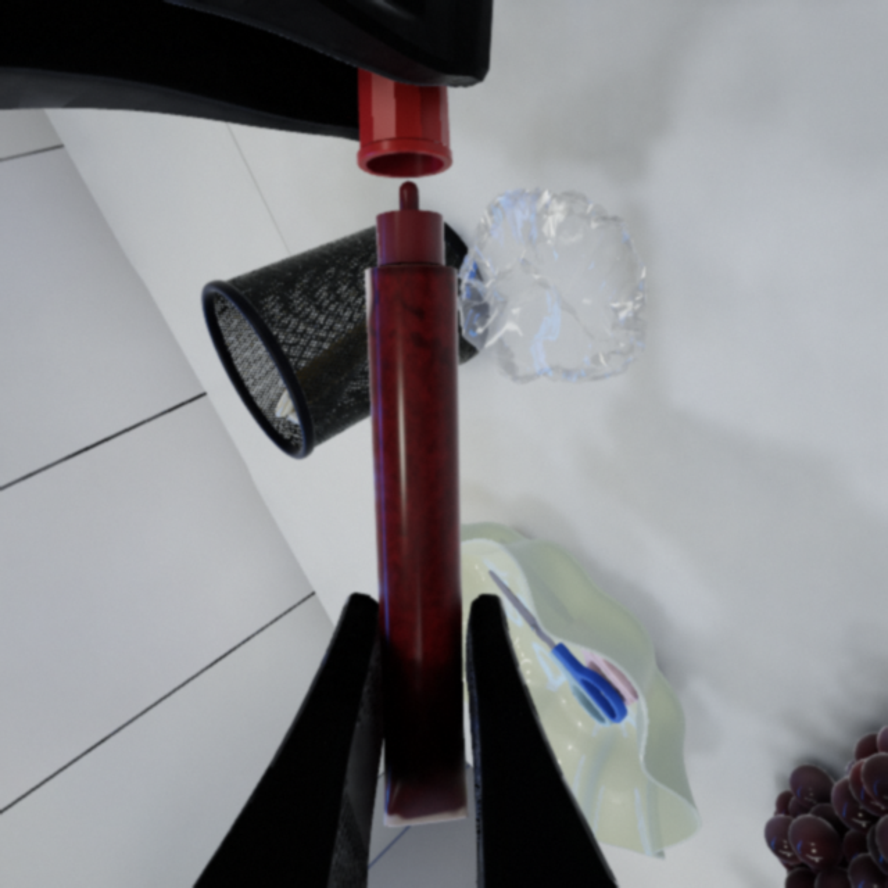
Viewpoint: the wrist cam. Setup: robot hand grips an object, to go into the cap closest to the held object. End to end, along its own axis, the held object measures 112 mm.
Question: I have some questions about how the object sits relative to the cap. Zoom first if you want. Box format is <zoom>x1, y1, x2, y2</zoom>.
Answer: <zoom>180, 50, 560, 430</zoom>
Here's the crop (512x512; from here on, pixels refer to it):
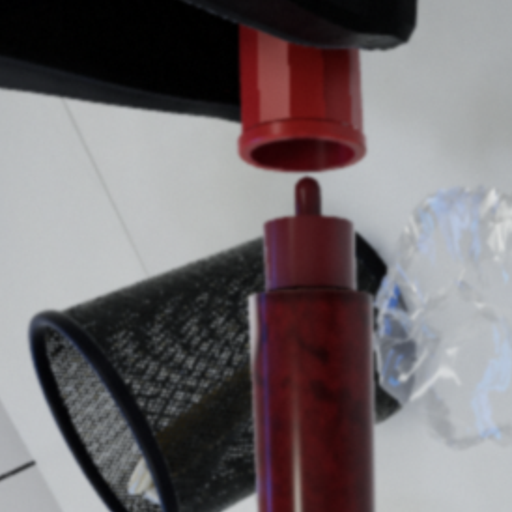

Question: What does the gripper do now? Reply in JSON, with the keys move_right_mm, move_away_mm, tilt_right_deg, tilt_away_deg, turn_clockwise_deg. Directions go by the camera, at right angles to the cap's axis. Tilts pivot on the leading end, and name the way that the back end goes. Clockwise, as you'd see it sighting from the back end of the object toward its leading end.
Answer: {"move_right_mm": -0.4, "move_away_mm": -0.1, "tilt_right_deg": 1, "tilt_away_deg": 1, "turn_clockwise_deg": 0}

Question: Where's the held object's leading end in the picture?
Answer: (307, 177)

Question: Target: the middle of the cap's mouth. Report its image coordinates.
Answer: (302, 155)

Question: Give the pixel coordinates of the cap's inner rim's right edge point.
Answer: (355, 154)

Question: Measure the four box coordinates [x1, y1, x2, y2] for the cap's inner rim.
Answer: [250, 138, 354, 170]

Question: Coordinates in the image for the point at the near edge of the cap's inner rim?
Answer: (302, 138)

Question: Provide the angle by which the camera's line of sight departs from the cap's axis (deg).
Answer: 74

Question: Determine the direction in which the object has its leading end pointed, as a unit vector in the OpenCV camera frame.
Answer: [-0.02, -0.99, -0.17]

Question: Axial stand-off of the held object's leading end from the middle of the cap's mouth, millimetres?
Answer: 2 mm

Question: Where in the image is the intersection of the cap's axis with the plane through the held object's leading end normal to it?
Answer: (303, 176)

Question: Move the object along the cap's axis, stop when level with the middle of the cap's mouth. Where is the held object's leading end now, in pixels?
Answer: (306, 155)

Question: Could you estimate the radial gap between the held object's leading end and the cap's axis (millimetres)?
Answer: 0
